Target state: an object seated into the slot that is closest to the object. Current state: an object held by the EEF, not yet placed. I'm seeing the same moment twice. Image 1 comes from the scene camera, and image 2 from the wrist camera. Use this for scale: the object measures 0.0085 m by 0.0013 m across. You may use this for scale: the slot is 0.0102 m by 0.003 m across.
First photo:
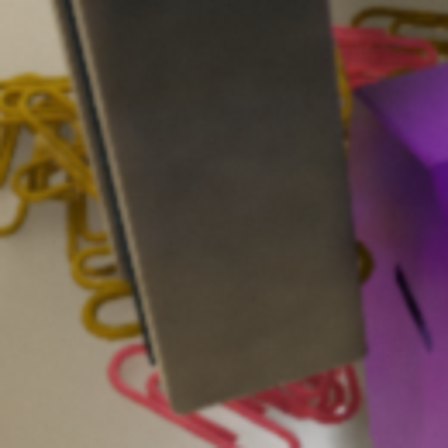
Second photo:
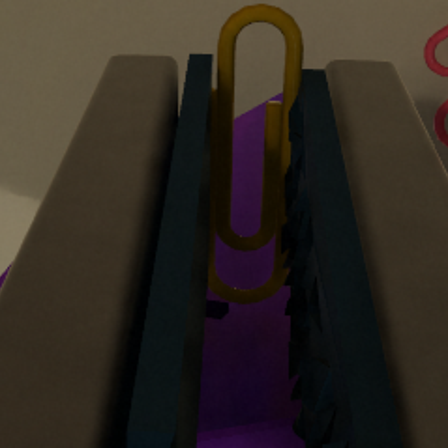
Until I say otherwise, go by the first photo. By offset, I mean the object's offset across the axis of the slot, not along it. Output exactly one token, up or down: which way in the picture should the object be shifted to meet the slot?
down
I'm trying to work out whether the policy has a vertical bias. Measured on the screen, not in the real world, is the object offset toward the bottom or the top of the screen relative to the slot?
Top
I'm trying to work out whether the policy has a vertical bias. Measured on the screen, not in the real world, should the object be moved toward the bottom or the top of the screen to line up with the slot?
Bottom
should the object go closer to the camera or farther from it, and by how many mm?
closer to the camera, 3 mm
